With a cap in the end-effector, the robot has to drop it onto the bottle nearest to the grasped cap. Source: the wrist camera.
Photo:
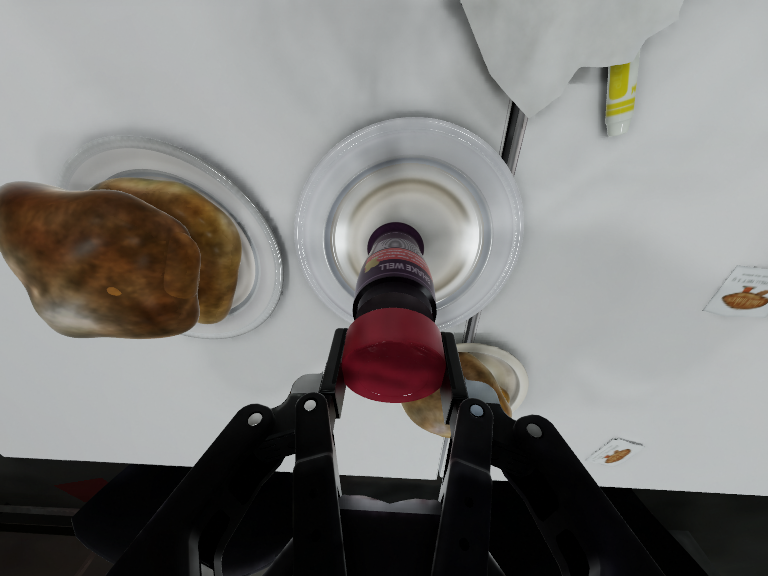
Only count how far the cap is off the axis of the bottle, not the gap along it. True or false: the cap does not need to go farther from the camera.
True

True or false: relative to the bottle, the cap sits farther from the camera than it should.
True

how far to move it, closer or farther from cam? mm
closer, 5 mm

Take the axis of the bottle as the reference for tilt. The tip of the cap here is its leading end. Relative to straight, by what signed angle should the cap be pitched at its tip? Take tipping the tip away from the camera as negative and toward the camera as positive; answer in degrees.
-8.7°

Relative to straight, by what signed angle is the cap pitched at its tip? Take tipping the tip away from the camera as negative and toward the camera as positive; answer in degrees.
+8.7°
